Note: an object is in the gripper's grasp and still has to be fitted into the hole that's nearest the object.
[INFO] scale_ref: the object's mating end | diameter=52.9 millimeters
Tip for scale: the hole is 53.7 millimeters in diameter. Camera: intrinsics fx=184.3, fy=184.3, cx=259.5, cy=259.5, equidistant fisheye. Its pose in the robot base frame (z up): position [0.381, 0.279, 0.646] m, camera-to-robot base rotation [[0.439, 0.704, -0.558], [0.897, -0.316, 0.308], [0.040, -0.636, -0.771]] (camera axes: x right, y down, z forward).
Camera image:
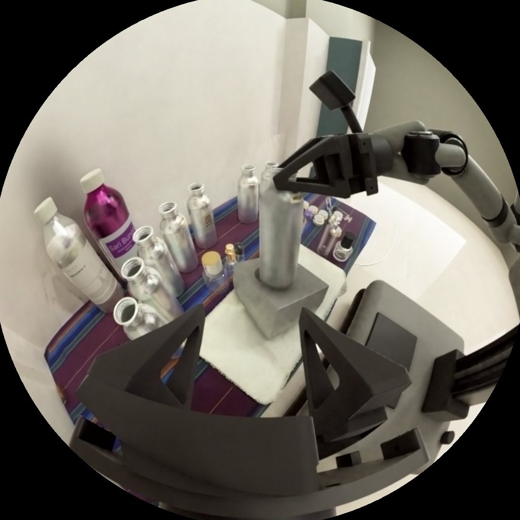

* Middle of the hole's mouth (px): x=271, y=275
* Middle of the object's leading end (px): x=277, y=277
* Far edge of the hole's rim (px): x=273, y=266
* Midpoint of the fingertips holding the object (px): x=272, y=181
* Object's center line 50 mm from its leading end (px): x=279, y=247
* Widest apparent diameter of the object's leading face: 35 px
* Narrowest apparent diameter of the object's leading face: 22 px
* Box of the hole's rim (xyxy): [254, 265, 289, 286]
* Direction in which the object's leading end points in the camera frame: [0.00, 0.84, 0.55]
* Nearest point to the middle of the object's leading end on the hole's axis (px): x=272, y=272
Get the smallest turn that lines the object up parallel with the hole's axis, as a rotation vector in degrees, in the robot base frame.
[-7, 0, -2]
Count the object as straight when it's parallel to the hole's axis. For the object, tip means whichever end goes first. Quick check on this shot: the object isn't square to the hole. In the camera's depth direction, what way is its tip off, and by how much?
Away from the camera, 4°
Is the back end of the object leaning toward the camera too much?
Yes
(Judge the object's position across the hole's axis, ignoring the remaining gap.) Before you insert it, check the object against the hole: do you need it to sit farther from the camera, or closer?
Farther
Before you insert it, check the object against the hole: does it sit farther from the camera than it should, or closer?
Closer
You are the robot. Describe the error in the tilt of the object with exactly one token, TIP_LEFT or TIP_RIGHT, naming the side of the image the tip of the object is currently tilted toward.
TIP_RIGHT
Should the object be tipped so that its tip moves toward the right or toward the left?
Its tip should move toward the left.
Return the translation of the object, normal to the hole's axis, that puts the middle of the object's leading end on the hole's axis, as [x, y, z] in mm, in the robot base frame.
[-13.1, -1.7, -3.5]
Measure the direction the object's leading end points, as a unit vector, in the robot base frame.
[0.29, -0.10, -0.95]
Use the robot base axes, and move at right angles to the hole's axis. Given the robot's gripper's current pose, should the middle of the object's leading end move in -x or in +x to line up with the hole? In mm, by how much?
-x, 13 mm
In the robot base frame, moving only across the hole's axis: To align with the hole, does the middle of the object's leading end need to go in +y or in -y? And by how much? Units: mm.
-y, 2 mm
